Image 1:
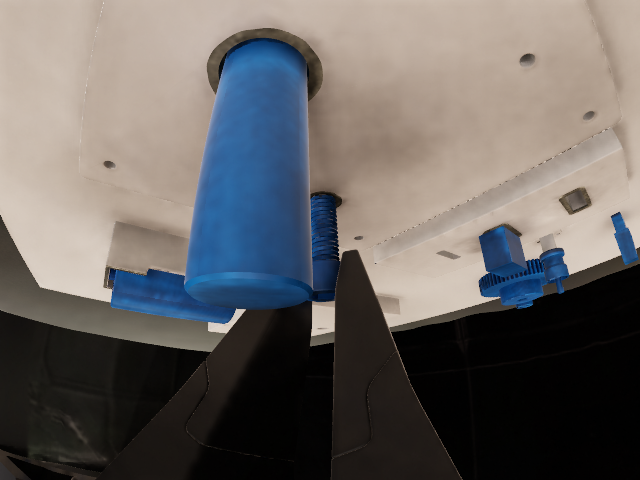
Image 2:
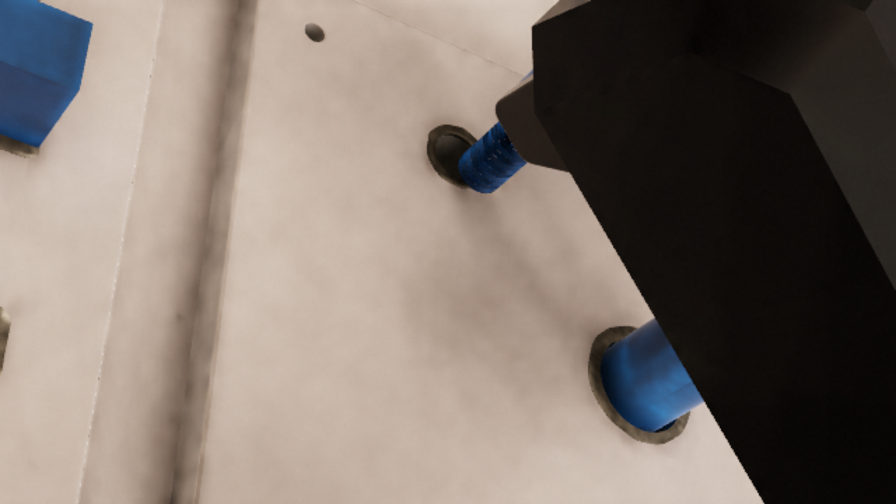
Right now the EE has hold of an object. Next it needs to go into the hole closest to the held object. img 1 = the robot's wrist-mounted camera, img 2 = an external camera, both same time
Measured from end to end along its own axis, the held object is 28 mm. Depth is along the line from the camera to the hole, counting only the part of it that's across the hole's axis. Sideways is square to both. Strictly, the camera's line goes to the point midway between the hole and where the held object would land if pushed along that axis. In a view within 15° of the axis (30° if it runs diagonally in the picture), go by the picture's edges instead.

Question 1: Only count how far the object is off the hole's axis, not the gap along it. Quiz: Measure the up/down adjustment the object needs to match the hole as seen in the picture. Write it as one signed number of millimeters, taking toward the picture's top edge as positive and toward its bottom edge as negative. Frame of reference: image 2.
+4.4 mm
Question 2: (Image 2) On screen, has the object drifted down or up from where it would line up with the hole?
Down
